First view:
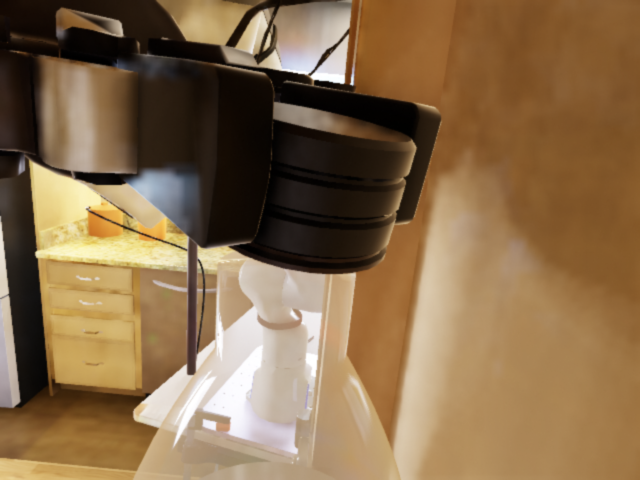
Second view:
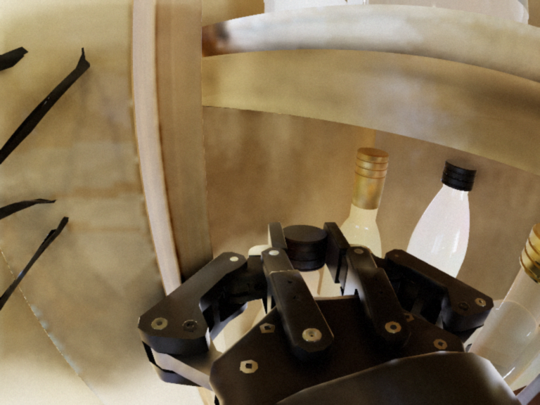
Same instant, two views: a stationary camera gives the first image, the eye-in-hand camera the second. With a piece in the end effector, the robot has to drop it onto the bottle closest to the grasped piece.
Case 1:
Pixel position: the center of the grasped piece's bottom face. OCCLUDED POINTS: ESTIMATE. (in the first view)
(299, 231)
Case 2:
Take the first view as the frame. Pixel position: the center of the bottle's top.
(287, 265)
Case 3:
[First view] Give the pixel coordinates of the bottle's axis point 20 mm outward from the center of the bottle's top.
(296, 154)
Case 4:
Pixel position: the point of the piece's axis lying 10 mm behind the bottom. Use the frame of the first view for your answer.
(310, 174)
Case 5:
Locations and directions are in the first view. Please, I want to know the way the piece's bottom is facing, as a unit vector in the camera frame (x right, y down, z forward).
[-0.20, 0.90, 0.38]
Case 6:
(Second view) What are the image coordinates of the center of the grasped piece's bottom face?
(301, 260)
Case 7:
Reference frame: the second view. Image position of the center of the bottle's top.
(299, 273)
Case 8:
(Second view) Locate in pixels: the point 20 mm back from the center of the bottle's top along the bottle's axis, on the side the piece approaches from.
(302, 247)
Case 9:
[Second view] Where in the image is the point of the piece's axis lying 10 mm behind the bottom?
(302, 246)
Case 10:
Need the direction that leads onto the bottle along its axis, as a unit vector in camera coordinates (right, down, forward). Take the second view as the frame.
[-0.02, 0.90, 0.43]
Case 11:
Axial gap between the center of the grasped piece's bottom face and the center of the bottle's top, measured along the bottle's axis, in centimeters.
0.7 cm
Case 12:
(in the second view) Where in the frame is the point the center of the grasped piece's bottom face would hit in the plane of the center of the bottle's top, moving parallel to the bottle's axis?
(300, 269)
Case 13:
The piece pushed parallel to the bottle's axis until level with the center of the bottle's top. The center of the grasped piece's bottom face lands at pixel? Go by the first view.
(296, 273)
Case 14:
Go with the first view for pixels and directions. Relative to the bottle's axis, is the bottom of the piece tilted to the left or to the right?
Left
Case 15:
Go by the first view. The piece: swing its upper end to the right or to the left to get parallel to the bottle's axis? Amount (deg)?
6° left
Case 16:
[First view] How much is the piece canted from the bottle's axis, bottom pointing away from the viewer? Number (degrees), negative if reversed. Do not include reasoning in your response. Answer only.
8
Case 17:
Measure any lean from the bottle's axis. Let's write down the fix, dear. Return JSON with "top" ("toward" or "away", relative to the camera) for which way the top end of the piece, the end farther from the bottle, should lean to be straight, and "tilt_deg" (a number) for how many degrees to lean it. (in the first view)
{"top": "away", "tilt_deg": 8}
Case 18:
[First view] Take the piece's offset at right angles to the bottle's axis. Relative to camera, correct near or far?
Far
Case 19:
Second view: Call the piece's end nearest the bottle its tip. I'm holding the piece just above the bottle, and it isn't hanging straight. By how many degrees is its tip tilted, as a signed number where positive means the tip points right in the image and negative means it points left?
2°
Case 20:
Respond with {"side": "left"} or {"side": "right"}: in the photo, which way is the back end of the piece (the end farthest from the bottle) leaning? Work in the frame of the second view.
{"side": "left"}
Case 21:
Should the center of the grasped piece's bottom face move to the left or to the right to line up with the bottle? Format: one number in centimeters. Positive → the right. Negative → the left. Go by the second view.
0.0
